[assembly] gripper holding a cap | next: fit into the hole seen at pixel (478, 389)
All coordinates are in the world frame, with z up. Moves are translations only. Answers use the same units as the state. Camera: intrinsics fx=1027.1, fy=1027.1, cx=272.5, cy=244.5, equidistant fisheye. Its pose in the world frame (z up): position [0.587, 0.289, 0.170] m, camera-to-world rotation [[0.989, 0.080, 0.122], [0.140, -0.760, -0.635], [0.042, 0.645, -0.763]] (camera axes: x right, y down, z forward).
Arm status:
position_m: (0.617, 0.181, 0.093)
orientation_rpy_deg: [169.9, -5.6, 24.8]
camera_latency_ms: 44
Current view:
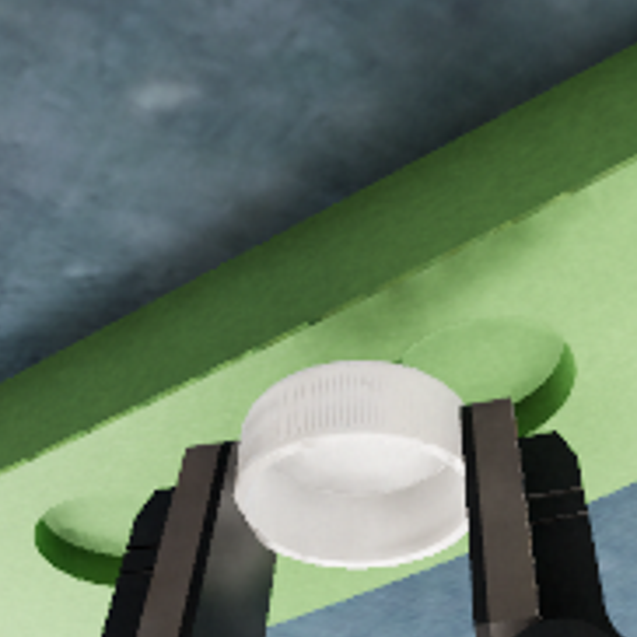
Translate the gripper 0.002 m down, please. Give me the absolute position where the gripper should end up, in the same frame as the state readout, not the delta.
(0.617, 0.181, 0.091)
